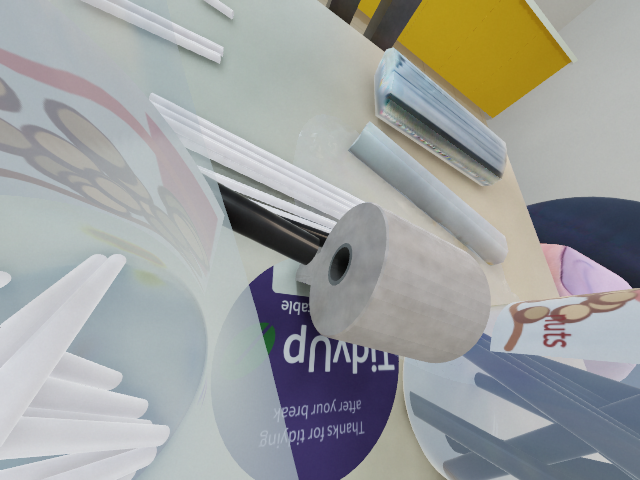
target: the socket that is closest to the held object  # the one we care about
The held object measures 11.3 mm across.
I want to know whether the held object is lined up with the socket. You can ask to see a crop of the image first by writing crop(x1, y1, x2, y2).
crop(240, 180, 410, 350)
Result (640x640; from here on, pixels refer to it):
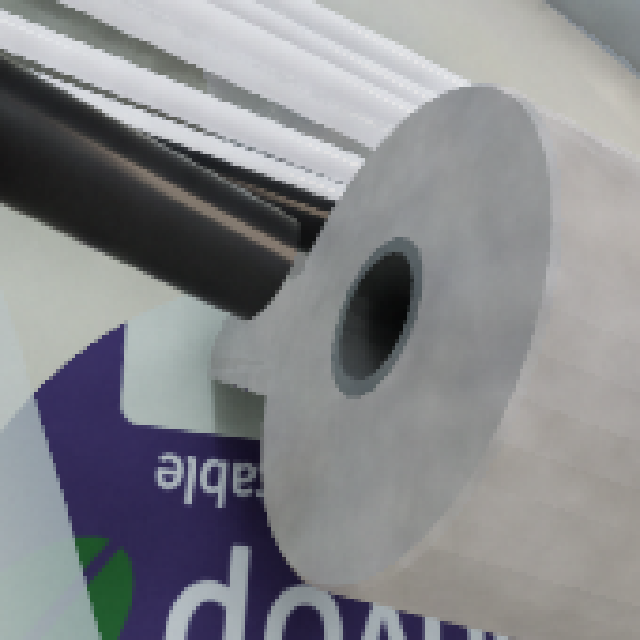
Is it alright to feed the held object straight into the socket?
Not yet. Tilt the held object's back end 6° toward the bottom of the picture and 5° to the far side, pivoting on its leading end. Then guide it straight in.
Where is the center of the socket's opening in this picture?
[373, 315]
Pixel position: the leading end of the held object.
[266, 268]
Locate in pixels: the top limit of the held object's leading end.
[291, 217]
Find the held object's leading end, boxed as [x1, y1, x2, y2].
[234, 217, 299, 320]
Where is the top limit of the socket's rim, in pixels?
[398, 252]
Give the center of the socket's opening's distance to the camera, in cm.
8.0 cm
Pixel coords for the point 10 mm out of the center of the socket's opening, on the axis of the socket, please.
[288, 282]
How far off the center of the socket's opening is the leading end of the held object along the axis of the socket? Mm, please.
13 mm
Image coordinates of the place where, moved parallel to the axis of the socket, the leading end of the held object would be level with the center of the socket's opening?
[373, 310]
